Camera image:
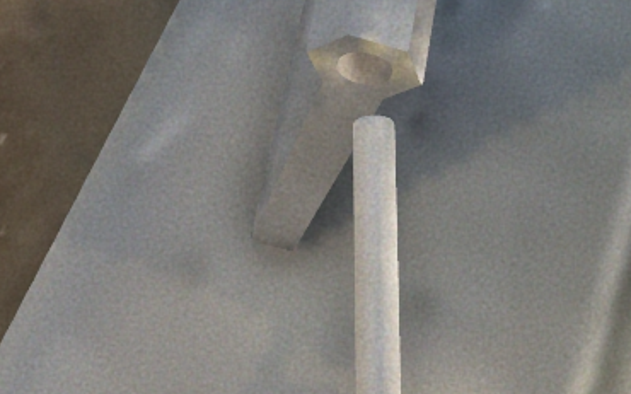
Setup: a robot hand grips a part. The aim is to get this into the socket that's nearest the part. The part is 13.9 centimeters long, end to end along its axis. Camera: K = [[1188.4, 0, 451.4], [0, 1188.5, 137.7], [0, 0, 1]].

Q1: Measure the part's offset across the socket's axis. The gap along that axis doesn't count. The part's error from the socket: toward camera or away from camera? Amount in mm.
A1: Toward camera, 2.5 mm.

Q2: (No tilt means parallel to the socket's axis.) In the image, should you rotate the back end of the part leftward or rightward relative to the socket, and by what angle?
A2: Leftward, 11°

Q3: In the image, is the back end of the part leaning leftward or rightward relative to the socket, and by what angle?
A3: Rightward, 11°

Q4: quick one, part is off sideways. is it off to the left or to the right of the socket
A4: to the right

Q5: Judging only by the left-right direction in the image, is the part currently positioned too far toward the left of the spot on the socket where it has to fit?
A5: No

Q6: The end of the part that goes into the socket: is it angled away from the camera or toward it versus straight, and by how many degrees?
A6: Toward the camera, 8°

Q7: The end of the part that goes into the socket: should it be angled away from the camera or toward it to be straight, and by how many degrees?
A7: Away from the camera, 8°

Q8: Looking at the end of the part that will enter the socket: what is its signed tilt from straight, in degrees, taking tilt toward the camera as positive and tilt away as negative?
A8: 8°
